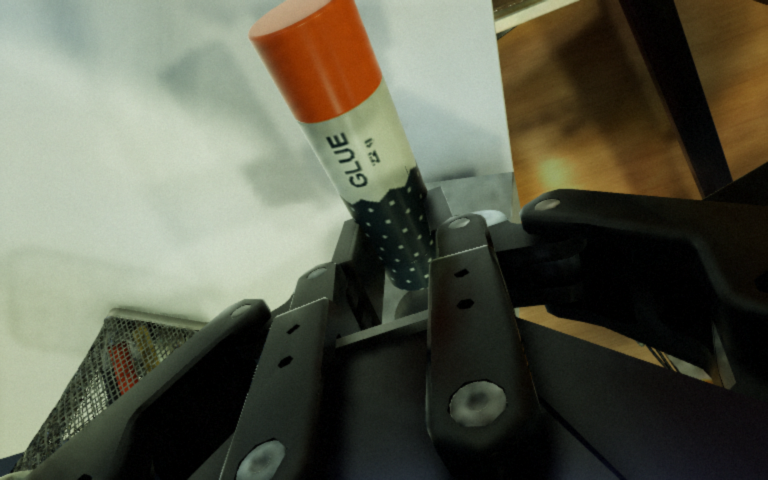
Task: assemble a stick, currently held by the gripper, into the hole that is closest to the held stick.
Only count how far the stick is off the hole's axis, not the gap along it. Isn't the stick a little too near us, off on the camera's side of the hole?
No
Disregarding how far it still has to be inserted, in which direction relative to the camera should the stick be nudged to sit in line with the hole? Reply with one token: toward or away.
toward
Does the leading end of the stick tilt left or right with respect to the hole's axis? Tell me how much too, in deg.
1° right
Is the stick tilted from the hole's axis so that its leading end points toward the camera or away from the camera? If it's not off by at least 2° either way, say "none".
none
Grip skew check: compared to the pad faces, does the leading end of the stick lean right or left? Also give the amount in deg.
1° right
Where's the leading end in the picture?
(418, 263)
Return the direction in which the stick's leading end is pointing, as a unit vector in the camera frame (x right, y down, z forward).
[0.36, 0.65, 0.66]
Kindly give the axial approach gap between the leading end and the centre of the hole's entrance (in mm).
24.5
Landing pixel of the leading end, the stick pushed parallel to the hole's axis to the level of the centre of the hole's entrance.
(435, 299)
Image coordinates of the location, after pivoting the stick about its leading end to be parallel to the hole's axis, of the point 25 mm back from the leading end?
(396, 218)
